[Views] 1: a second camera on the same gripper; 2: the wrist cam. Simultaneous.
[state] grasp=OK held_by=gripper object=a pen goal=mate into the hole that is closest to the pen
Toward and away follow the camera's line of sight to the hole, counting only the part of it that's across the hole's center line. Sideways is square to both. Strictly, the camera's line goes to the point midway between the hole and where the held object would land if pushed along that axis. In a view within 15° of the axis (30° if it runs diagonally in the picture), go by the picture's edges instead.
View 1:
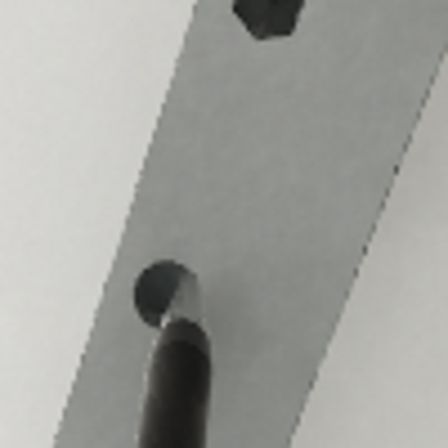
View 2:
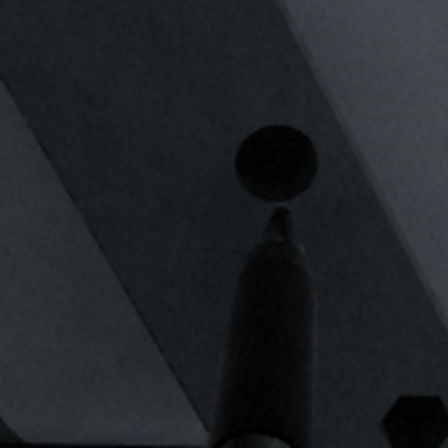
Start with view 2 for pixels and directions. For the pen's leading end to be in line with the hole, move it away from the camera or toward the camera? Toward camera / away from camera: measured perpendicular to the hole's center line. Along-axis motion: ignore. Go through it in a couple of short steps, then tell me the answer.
View 2: leading end at (281, 215), hole at (276, 163)
View 1: leading end at (190, 278), hole at (168, 297)
Let g be the gap along the axis, d the offset away from view 2's camera, and s the offset to the right in view 2
s ≈ -1.2 mm
In view 2 it looks 6.0 mm out along the axis: 0.38 g + 0.93 d + 0.01 s = 6.0
In view 1 it looks -3.4 mm out along the axis: 0.27 g - 0.95 d - 0.16 s = -3.4
Solving: g = 3.9 mm, d = 4.9 mm
Answer: toward

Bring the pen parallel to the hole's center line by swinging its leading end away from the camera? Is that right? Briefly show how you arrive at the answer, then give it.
Leading end at (281, 215)
50 mm back along its center line: (266, 386)
If it were straight, that would be at (348, 435)
The difference has a component of 66.8 px toward the camera
At about 9.98 px/mm, that's 66.8 / 9.98 = 6.7 mm
Its back end leans asin(6.7 / 50) = 8° that way, so its leading end points away from the camera
Answer: no
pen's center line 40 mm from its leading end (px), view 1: (174, 418)
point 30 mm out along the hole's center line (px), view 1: (146, 359)
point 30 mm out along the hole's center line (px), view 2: (310, 269)
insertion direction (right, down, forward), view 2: [-0.06, -0.28, 0.96]
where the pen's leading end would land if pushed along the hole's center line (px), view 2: (278, 202)
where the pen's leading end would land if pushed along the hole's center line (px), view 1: (192, 271)
